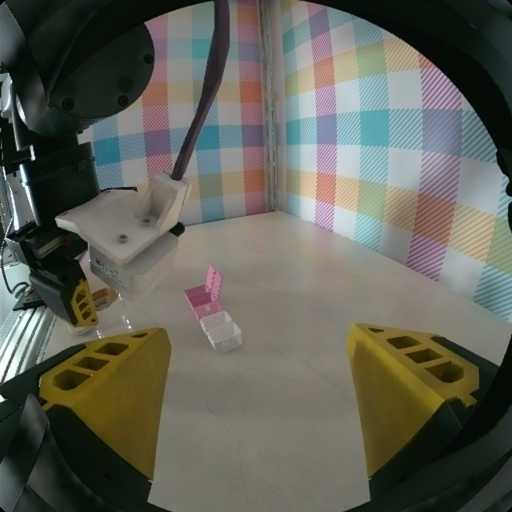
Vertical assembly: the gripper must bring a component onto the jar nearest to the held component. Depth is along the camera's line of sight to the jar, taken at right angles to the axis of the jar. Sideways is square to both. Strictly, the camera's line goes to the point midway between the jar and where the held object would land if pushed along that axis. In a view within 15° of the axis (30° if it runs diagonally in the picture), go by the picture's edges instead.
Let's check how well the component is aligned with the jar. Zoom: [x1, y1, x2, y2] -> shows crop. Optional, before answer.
[60, 280, 160, 380]
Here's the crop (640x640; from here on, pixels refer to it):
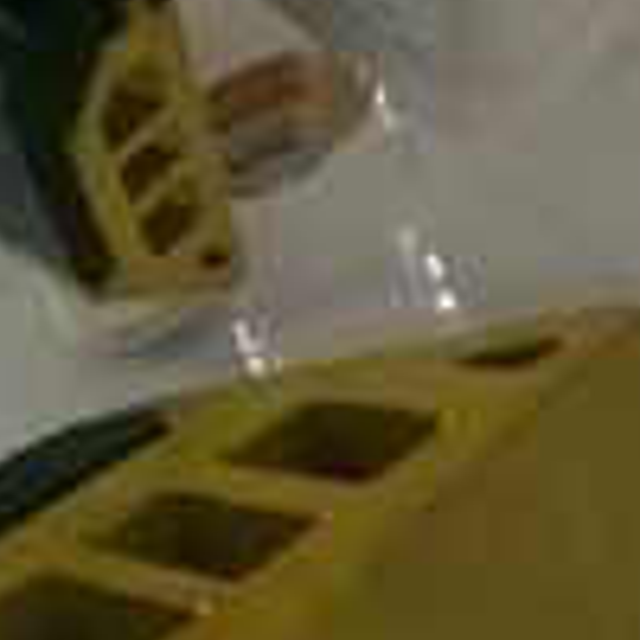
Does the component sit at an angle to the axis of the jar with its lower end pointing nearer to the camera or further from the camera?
further
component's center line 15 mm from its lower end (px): (267, 117)
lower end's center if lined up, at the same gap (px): (294, 196)
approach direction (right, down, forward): [0.04, 0.91, 0.41]
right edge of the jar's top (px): (422, 238)
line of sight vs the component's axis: 55°
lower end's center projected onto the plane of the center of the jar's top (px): (337, 277)
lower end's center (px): (303, 195)
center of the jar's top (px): (328, 278)
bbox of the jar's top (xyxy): [234, 215, 425, 348]
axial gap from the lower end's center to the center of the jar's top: 15.8 mm
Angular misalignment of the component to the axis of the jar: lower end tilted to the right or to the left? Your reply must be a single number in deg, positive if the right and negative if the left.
3
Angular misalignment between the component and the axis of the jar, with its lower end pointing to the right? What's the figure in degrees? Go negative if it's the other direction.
3
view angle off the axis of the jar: 57°
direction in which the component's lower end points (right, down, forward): [0.03, 0.86, 0.51]
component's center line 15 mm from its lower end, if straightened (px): (270, 110)
